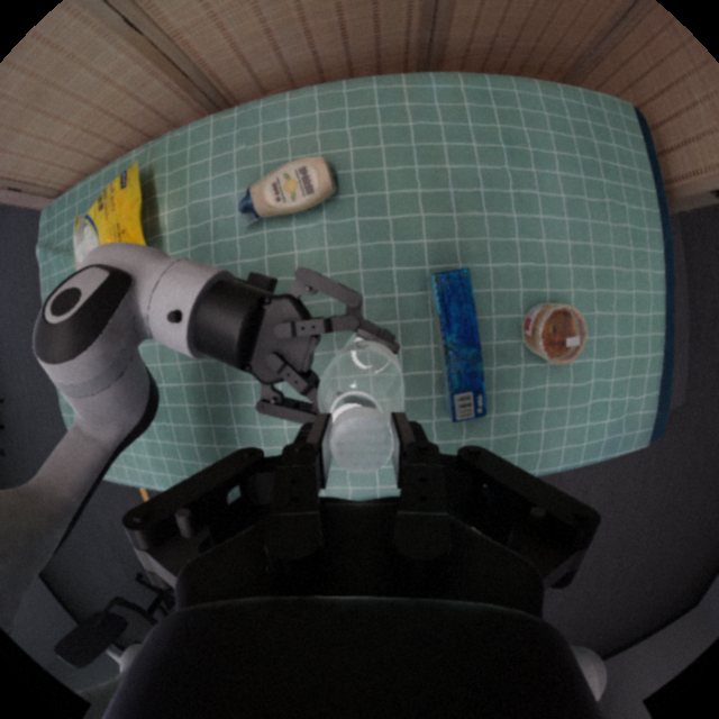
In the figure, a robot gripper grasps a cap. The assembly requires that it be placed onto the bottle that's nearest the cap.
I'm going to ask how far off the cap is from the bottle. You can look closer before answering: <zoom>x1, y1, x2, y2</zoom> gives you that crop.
<zoom>290, 350, 410, 470</zoom>
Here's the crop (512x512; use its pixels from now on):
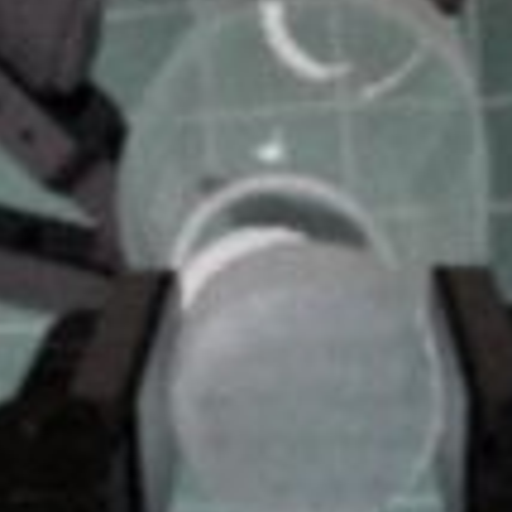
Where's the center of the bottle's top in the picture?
(273, 325)
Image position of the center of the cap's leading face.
(304, 361)
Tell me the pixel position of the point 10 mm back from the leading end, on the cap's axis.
(305, 399)
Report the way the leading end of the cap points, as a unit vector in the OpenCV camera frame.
[0.00, -0.19, 0.98]
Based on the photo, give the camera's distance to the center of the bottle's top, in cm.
17.1 cm
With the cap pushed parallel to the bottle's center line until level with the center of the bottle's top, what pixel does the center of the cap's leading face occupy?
(311, 324)
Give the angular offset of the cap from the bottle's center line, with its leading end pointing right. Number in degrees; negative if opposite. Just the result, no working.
-4
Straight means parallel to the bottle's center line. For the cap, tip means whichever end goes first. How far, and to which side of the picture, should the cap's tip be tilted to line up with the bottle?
4° to the right
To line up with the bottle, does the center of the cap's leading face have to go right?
No
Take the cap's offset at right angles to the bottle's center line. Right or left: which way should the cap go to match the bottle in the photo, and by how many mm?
Left, 5 mm
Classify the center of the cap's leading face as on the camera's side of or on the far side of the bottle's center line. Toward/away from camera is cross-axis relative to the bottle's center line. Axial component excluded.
Camera's side
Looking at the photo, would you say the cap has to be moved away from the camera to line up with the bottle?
Yes
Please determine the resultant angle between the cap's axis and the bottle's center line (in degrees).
5°
